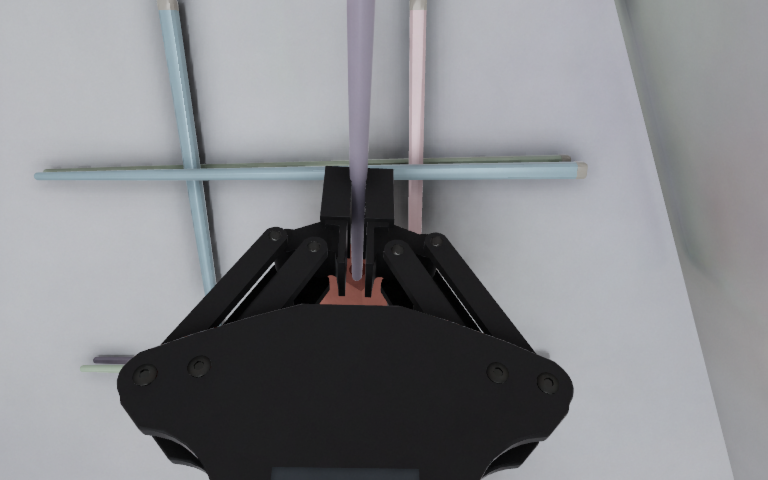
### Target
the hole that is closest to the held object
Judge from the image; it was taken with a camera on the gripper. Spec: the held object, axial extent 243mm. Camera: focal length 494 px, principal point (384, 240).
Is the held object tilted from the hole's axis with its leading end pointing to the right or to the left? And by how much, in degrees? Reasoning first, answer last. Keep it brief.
Leading end at (356, 278)
50 mm back along its center line: (358, 176)
If it were straight, that would be at (347, 176)
The difference has a component of 11.4 px to the right
At about 3.58 px/mm, that's 11.4 / 3.58 = 3.2 mm
Its back end leans asin(3.2 / 50) = 4° that way, so its leading end points to the left
Final answer: 4° left
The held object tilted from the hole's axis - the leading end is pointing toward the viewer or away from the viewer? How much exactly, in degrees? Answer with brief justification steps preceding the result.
If it were straight, the held object would be seen about 35° from end-on
It's seen about 35° from end-on
Its back end leans 35 - 35 = 0°
Final answer: 0°
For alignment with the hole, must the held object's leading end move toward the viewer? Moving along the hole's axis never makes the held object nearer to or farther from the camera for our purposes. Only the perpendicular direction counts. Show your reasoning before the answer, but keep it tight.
Leading end at (356, 278), hole at (358, 269)
Gap along the axis ≈ 2.1 mm
Pushed straight in, it lands at (357, 281)
Its miss has a component of 12.0 px toward the viewer
Scale that way ≈ 2.25 px/mm
Offset = 12.0 / 2.25 = 5.3 mm
Final answer: no
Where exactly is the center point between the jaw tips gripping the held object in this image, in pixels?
(358, 181)
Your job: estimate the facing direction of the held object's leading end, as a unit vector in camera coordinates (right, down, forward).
[-0.05, 0.63, 0.78]
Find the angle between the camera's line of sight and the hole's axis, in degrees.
36
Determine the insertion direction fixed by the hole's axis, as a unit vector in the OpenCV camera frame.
[0.01, 0.63, 0.78]
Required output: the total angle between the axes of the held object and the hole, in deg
4
